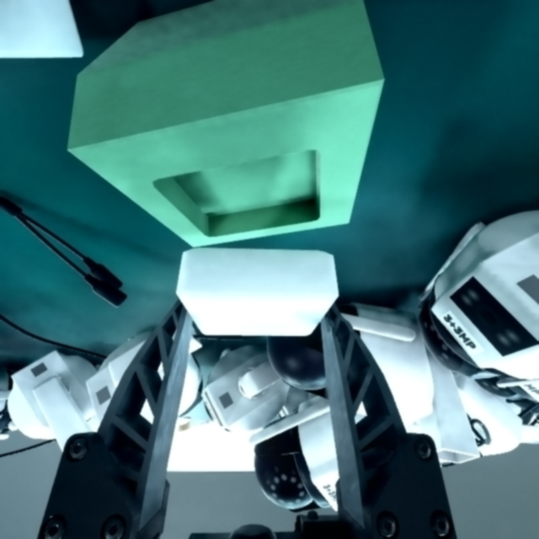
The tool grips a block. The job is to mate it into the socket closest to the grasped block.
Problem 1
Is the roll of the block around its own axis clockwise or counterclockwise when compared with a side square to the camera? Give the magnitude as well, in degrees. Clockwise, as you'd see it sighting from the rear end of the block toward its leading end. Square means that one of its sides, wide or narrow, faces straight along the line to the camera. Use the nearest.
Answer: clockwise, 1°
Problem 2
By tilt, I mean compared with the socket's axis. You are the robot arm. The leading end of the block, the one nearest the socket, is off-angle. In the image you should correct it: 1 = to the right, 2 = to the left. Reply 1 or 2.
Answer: 2
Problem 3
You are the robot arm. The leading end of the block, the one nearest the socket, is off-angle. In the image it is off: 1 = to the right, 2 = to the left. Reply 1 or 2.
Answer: 1
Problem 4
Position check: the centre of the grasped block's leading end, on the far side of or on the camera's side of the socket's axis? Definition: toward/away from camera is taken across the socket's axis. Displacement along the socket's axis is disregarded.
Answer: far side
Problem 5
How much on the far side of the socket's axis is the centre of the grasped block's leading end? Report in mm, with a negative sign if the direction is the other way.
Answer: 15.3
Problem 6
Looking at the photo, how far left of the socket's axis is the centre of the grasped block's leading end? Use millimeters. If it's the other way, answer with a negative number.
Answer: -1.2
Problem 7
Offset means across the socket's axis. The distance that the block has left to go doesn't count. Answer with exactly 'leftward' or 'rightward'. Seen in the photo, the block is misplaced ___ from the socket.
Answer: rightward
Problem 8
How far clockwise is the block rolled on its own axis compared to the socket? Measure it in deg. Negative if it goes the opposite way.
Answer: 14
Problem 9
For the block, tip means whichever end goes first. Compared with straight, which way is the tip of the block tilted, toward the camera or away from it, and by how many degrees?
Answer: Away from the camera, 12°
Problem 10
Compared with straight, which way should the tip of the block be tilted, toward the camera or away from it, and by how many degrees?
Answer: Toward the camera, 12°
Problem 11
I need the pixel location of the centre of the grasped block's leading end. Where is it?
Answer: (258,276)
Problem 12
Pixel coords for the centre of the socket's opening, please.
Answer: (249,204)
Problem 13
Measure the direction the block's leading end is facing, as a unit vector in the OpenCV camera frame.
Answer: [-0.01, -0.88, 0.47]
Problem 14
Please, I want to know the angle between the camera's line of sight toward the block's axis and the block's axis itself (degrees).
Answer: 64°
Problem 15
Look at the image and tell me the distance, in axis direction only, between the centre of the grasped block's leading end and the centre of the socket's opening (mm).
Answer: 28.6 mm
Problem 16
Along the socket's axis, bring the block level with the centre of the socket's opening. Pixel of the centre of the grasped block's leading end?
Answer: (253,220)
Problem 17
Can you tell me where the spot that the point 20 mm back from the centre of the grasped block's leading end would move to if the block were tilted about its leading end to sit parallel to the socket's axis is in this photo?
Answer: (261,320)
